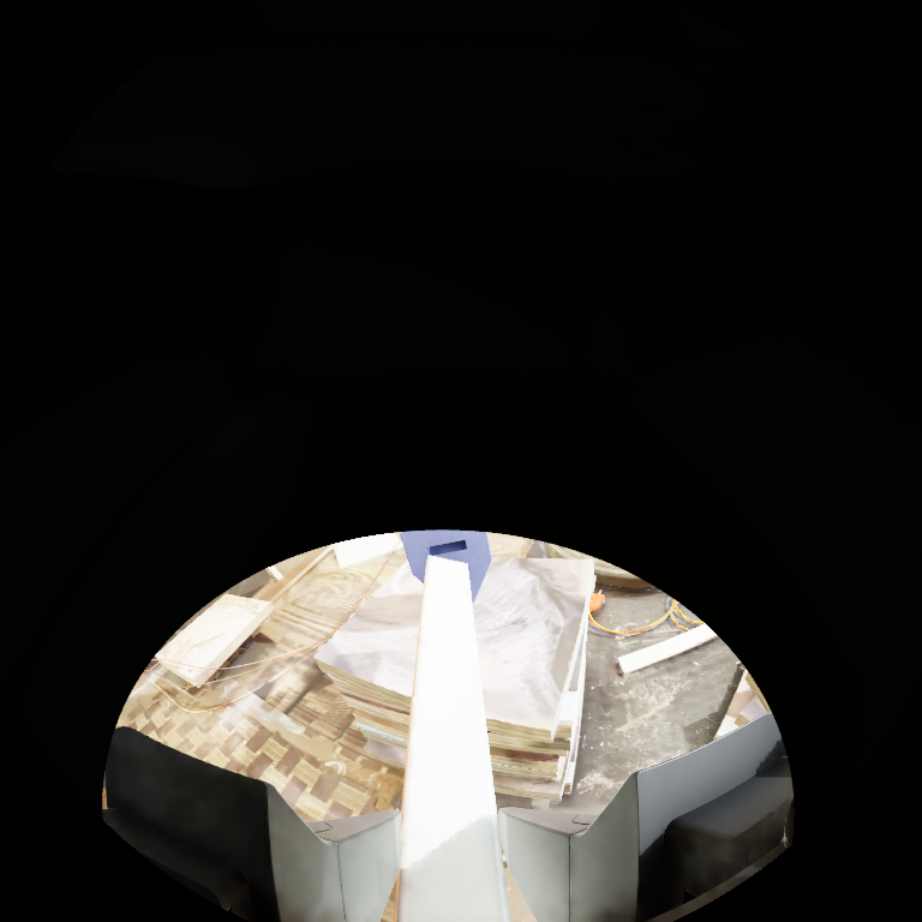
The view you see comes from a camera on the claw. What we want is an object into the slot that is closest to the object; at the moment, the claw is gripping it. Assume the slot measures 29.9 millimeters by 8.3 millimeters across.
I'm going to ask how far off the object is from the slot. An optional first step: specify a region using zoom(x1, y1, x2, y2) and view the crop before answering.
zoom(360, 450, 590, 680)
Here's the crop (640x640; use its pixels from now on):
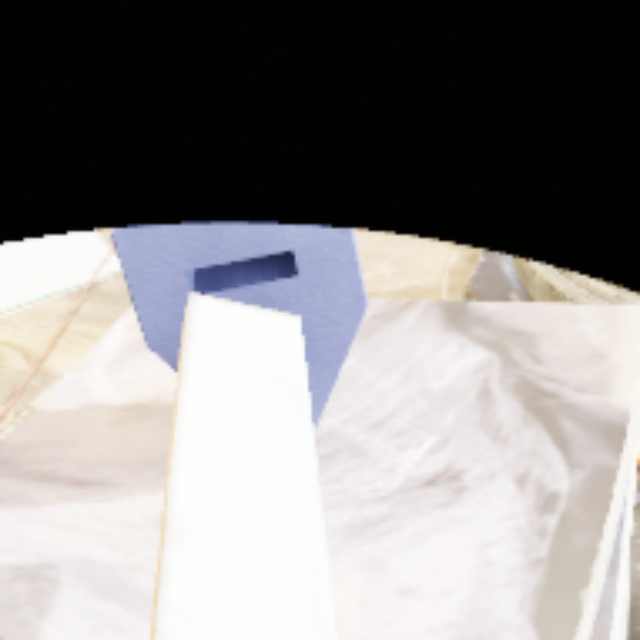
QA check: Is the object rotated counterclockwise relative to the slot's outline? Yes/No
No
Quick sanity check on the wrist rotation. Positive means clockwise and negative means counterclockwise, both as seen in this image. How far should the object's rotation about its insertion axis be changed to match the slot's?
-27°
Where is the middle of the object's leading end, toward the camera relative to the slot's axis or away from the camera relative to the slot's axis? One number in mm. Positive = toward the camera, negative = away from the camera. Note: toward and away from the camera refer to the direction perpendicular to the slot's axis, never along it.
4
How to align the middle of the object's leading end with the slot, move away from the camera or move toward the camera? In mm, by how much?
4 mm away
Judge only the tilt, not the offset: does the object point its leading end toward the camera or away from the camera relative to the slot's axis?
Away
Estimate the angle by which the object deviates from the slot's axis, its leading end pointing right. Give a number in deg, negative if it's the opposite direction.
0
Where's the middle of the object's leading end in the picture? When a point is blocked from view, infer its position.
(242, 314)
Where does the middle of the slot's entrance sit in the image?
(242, 273)
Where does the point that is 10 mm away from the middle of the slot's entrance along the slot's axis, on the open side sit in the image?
(242, 292)
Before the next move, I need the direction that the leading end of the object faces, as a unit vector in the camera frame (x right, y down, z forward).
[-0.04, -0.20, 0.98]
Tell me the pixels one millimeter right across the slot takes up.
3.7
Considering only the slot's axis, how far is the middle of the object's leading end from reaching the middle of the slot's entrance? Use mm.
27 mm
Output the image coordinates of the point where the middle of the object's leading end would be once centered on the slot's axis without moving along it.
(242, 328)
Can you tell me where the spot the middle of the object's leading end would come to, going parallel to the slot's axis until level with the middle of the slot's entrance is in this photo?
(241, 260)
